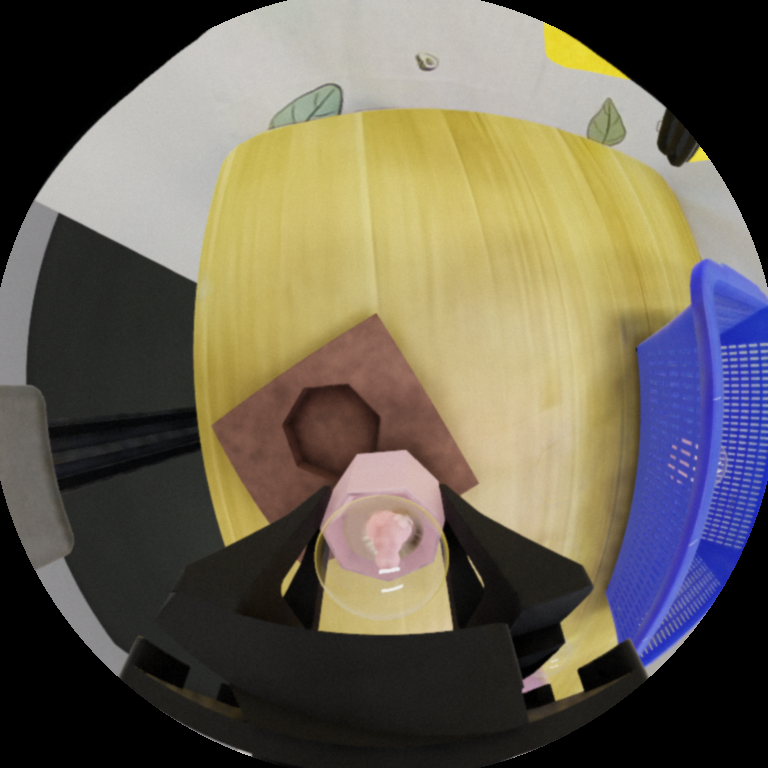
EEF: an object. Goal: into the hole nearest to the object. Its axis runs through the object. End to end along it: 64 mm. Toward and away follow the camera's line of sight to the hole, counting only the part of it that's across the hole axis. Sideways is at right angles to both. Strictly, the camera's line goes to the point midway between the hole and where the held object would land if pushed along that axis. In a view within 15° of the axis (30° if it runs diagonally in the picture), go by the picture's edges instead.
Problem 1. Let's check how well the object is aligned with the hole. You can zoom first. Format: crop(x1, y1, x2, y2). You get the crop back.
crop(240, 330, 600, 690)
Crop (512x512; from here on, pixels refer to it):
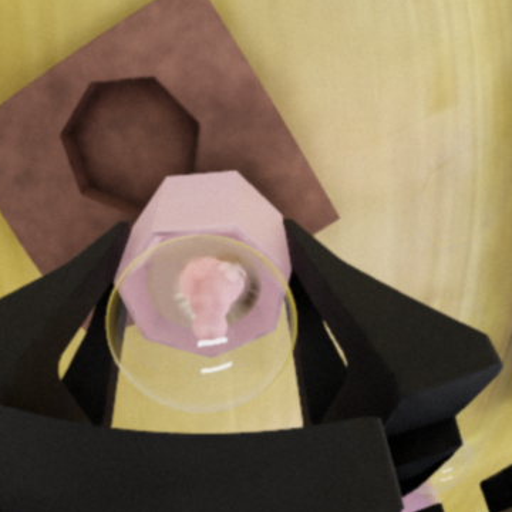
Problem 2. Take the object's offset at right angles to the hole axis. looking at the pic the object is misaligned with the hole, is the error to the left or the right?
to the right
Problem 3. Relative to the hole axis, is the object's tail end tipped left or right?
right
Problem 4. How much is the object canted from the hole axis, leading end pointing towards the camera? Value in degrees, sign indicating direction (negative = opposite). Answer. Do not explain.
3
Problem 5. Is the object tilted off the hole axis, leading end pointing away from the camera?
no
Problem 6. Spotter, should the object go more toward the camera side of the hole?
Yes
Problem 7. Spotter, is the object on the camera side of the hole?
No
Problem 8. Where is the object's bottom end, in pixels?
(208, 236)
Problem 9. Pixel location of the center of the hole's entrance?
(128, 146)
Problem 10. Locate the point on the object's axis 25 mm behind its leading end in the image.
(206, 277)
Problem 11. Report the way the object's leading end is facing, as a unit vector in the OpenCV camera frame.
[0.02, -0.07, 1.00]
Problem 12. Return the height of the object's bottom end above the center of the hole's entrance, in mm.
15.8
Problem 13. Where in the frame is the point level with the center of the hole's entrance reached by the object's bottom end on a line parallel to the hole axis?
(209, 219)
